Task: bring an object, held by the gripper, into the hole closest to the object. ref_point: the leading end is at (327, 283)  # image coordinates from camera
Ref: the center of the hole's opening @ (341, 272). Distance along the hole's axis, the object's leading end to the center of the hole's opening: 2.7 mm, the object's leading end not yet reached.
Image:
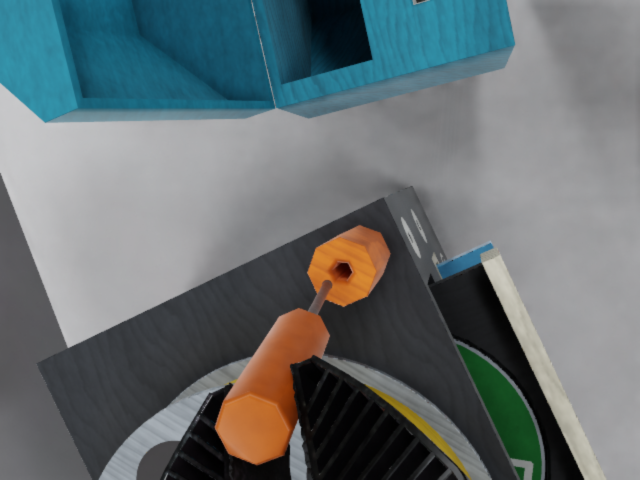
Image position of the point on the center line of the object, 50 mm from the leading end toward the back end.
(300, 337)
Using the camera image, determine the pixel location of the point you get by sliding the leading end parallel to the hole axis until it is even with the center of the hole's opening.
(329, 282)
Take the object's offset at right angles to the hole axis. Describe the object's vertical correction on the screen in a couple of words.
Move it up
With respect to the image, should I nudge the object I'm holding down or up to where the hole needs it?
up
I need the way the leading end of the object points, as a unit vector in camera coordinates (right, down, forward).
[0.15, -0.21, 0.97]
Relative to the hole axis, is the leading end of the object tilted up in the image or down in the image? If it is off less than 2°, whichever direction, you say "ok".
up
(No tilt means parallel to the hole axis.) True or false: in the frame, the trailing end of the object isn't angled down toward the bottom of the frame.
False
